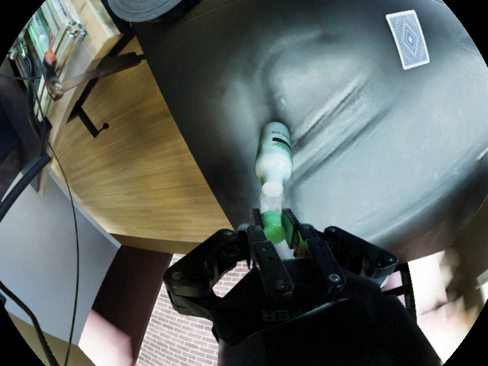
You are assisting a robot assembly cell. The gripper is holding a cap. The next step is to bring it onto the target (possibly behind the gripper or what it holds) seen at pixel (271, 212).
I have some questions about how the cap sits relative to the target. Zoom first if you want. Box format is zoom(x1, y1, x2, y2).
zoom(220, 160, 320, 260)
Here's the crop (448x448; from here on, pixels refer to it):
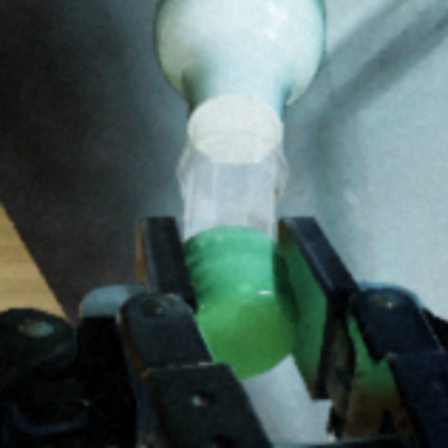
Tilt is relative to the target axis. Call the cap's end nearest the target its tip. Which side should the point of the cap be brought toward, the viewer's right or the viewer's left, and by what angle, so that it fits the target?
The viewer's right, 12°
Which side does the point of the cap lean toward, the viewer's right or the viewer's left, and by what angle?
The viewer's left, 12°
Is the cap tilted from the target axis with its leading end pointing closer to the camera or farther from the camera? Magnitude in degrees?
farther, 14°
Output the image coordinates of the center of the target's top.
(228, 233)
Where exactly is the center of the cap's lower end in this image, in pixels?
(224, 273)
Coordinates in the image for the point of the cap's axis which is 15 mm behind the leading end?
(236, 322)
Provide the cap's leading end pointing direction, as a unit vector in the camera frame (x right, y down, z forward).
[-0.04, -0.47, 0.88]
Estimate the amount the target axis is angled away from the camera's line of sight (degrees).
51°
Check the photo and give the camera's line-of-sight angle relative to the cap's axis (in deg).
41°
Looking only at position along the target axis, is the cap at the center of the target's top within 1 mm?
no
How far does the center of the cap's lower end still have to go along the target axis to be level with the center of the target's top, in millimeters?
11.0 mm
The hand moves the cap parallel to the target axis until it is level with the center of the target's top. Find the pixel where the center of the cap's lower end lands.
(227, 232)
